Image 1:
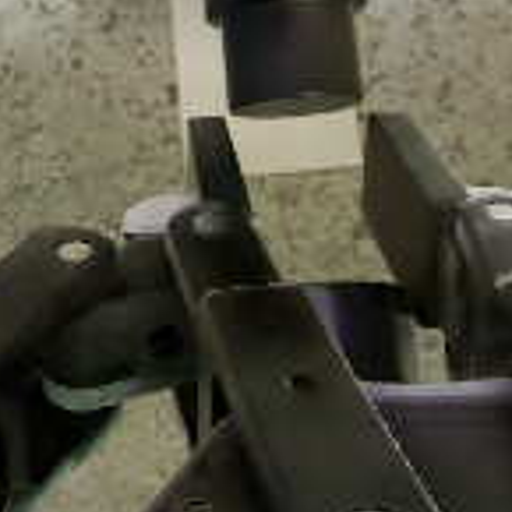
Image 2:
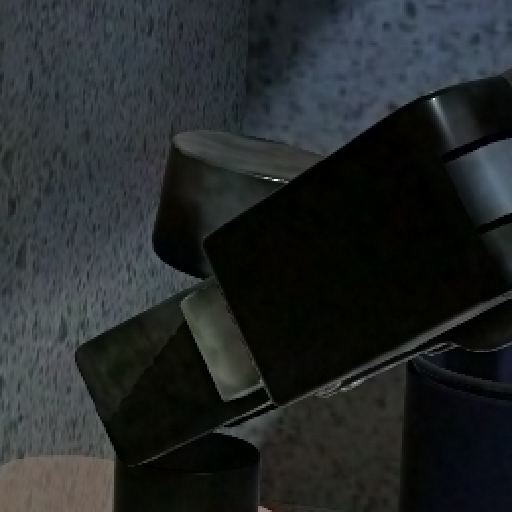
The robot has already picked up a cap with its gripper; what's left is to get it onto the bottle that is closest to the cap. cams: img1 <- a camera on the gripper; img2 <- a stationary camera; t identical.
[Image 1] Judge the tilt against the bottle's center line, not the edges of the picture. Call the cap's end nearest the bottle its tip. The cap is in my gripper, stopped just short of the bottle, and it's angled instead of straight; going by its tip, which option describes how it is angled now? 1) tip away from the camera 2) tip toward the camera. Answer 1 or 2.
1
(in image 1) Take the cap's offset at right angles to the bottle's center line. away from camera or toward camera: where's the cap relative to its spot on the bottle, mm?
toward camera, 7.4 mm
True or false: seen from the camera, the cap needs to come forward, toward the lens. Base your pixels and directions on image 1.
False
